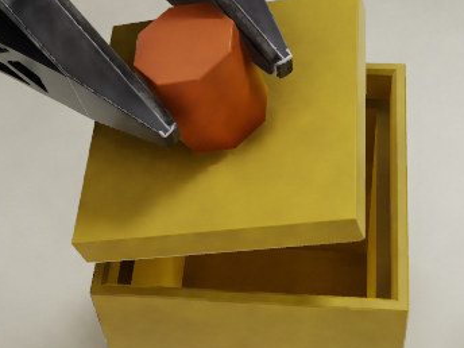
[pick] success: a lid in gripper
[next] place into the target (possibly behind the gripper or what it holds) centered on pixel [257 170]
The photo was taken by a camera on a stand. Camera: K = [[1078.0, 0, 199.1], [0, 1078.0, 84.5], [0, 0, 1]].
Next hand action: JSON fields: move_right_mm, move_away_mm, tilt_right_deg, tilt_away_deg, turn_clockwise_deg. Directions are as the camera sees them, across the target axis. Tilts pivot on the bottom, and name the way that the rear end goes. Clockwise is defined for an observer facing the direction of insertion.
{"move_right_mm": 3.5, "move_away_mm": 0.1, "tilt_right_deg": 14, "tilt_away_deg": 0, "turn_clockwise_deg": 0}

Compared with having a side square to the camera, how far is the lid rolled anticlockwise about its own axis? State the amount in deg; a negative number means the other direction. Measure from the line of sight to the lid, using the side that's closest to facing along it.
-27

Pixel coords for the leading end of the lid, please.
[234, 137]

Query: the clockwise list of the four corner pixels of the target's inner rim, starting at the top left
[143, 63], [394, 70], [396, 299], [103, 283]

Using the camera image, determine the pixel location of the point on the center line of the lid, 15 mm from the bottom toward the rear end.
[205, 84]

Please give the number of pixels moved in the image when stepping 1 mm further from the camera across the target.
4.7

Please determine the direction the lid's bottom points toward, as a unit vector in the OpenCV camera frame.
[0.33, 0.60, 0.73]

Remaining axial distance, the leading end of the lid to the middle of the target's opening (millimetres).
10.3 mm

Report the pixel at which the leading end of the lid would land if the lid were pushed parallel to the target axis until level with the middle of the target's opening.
[238, 172]

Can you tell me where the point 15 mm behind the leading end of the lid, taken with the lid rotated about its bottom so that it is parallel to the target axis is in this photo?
[228, 81]
